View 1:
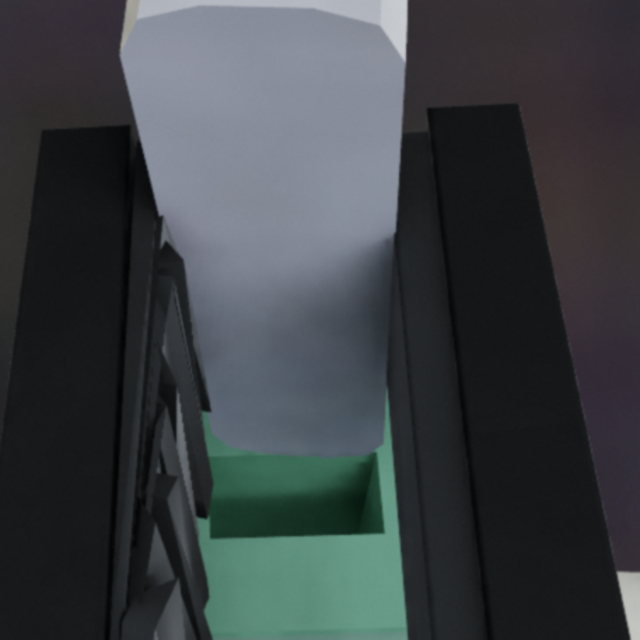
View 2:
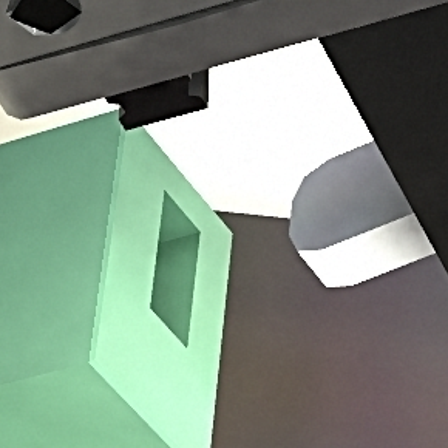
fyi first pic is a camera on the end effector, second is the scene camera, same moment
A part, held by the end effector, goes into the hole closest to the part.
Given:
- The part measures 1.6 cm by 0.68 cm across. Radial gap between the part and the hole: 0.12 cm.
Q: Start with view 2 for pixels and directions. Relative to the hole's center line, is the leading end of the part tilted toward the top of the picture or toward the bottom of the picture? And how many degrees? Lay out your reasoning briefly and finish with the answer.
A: Leading end at (304, 235)
10 mm back along its center line: (375, 207)
If it were straight, that would be at (378, 216)
The difference has a component of 9.3 px toward the top of the picture
At about 8.31 px/mm, that's 9.3 / 8.31 = 1.1 mm
Its back end leans asin(1.1 / 10) = 6° that way, so its leading end points toward the bottom of the picture
So: down, 6 deg
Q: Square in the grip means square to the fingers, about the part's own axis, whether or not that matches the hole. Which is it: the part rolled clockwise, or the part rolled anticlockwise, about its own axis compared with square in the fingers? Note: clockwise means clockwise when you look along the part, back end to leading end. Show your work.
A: Across its leading end, its midline runs from (290, 217) to (319, 253)
Square in the fingers, that would run from (290, 219) to (319, 251)
So it's rolled about 6° clockwise
So: clockwise
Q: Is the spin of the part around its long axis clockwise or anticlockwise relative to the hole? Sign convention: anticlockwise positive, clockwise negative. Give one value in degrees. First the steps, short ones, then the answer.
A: Across its leading end, its midline runs from (290, 217) to (319, 253)
Matched to the hole, that would run from (290, 220) to (319, 250)
So it's rolled about 7° clockwise
So: -7
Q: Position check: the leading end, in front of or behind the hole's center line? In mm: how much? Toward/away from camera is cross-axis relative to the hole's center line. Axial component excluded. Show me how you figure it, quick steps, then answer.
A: View 2: leading end at (304, 235), hole at (175, 268)
View 1: leading end at (301, 422), hole at (294, 494)
Let g be the gap along the axis, d the offset away from view 2's camera, and s the offset downward in view 2
s ≈ 0.2 mm
In view 2 it looks 16.3 mm out along the axis: 0.9 g + 0.44 d = 16.3
In view 1 it looks -0.3 mm across the axis (right is positive): -0.79 d + 0.61 s = -0.3
Solving: g = 17.8 mm, d = 0.5 mm
So: behind, 0.5 mm
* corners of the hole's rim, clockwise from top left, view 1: (207, 456), (376, 451), (384, 533), (210, 538)
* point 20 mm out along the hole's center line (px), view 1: (304, 417)
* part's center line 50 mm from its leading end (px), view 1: (279, 176)
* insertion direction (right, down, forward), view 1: [0.00, 0.54, 0.84]
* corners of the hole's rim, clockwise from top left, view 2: (164, 189), (200, 231), (187, 349), (149, 307)
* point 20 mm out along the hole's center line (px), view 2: (318, 230)
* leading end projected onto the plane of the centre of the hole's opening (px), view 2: (177, 269)
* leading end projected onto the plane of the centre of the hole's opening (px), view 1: (292, 490)
